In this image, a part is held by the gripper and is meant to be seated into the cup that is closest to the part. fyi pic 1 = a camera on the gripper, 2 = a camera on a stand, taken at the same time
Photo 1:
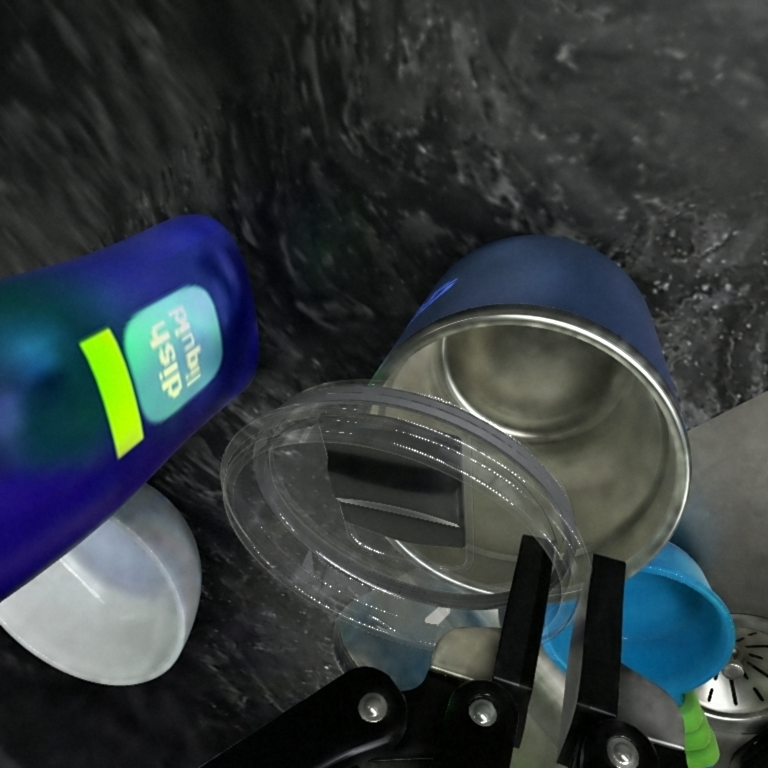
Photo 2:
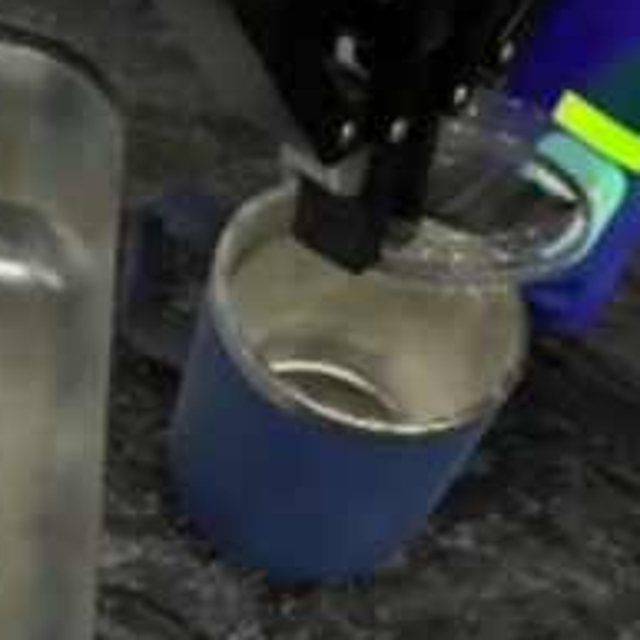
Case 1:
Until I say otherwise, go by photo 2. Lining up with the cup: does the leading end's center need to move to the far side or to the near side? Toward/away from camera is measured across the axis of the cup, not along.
near side

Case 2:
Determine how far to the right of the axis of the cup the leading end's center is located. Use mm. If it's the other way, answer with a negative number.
+6.7

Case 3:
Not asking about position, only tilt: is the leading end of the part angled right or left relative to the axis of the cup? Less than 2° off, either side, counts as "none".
right

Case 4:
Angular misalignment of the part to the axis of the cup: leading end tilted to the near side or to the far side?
near side
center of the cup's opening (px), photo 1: (510,473)
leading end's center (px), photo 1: (411,497)
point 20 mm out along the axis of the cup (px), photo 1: (503,516)
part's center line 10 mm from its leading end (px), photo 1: (398,529)
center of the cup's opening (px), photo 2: (381,294)
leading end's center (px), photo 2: (446,212)
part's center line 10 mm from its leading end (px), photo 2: (449,181)
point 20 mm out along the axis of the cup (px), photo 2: (402,248)
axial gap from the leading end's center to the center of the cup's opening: 18.0 mm
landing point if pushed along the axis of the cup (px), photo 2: (427,253)
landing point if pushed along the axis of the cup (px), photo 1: (425,461)

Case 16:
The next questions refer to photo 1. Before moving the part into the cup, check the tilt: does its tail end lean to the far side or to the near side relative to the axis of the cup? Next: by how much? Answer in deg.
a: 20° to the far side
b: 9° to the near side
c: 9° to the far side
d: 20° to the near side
a

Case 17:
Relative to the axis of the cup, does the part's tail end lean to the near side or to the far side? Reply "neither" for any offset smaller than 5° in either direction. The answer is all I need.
far side
